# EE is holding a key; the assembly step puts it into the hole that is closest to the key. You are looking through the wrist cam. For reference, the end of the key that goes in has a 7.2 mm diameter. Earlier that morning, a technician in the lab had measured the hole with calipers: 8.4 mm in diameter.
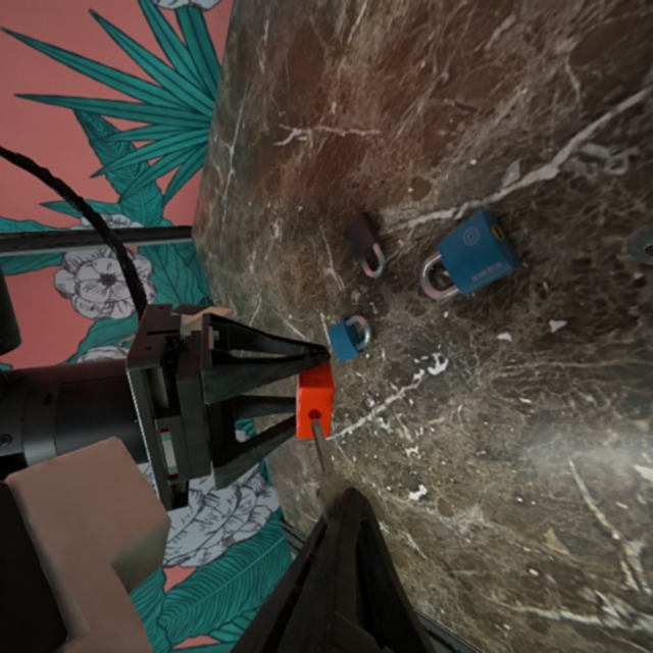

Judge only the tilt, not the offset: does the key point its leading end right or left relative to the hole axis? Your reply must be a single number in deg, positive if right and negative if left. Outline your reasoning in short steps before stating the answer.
Leading end at [314, 419]
30 mm back along its center line: [329, 475]
If it were straight, that would be at [318, 467]
The difference has a component of 10.9 px right
At about 2.18 px/mm, that's 10.9 / 2.18 = 5.0 mm
Its tail end leans asin(5.0 / 30) = 10° that way, so its leading end points left
So: -10
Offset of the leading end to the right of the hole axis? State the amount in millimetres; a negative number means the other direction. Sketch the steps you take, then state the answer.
Leading end at [314, 419], hole at [315, 414]
Gap along the axis ≈ 9.8 mm
Pushed straight in, it lands at [313, 407]
Its miss has a component of 0.8 px left
Scale that way ≈ 1.75 px/mm
Offset = 0.8 / 1.75 = 0.5 mm
So: -0.5
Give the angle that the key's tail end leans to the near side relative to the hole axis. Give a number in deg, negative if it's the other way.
-16
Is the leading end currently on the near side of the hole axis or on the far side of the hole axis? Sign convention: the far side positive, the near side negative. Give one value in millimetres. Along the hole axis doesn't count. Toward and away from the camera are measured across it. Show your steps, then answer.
Leading end at [314, 419], hole at [315, 414]
Gap along the axis ≈ 9.8 mm
Pushed straight in, it lands at [313, 407]
Its miss has a component of 7.5 px to the near side
Scale that way ≈ 1.34 px/mm
Offset = 7.5 / 1.34 = 5.6 mm
So: -5.6
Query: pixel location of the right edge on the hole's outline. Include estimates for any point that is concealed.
[322, 413]
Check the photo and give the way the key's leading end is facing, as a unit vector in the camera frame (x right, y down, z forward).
[-0.26, -0.66, 0.71]
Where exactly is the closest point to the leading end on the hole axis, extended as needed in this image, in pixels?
[316, 427]
